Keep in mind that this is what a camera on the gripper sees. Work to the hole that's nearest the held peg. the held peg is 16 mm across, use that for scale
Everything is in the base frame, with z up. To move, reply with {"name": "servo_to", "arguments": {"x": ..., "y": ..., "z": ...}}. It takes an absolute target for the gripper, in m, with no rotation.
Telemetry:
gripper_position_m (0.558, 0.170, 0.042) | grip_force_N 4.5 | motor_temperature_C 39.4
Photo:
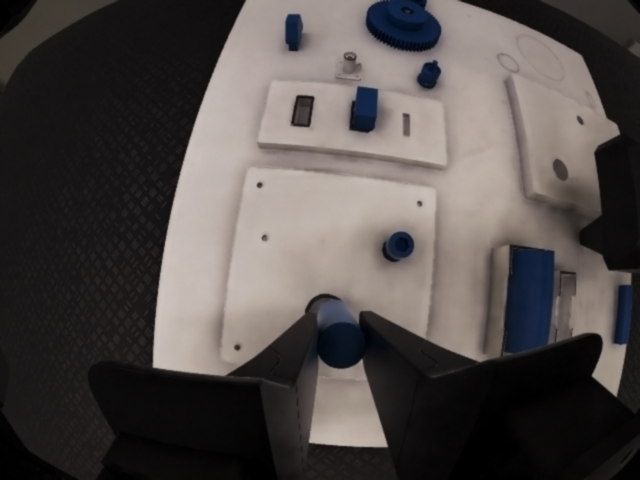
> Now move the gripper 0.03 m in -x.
{"name": "servo_to", "arguments": {"x": 0.528, "y": 0.170, "z": 0.042}}
